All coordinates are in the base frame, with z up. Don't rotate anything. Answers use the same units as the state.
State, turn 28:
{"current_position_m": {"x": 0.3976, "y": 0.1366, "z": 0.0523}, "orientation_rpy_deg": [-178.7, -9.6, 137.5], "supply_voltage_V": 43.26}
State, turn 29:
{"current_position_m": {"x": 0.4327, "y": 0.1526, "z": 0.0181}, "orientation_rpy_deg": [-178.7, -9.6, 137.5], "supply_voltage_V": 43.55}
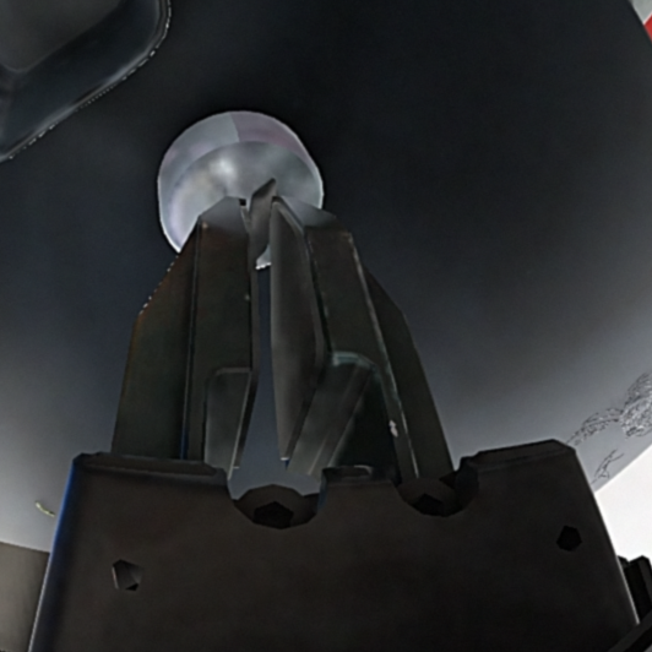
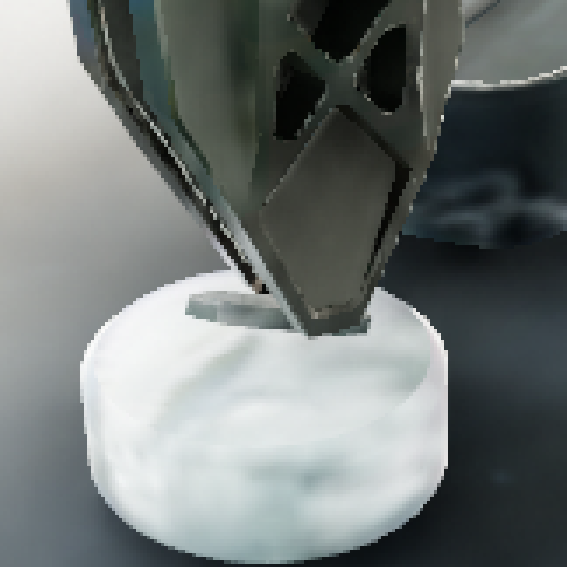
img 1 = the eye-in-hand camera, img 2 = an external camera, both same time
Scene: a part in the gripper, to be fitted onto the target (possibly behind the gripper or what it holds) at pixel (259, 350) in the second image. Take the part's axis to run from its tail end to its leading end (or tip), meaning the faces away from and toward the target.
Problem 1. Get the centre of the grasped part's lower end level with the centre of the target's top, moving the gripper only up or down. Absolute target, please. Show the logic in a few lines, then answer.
Now at {"x": 0.4327, "y": 0.1526, "z": 0.0181}
Move by {"x": 0.0000, "y": 0.0000, "z": -0.0046}
x: 0.4327 + 0.0000 = 0.4327
y: 0.1526 + 0.0000 = 0.1526
z: 0.0181 - 0.0046 = 0.0135
Answer: {"x": 0.4327, "y": 0.1526, "z": 0.0135}
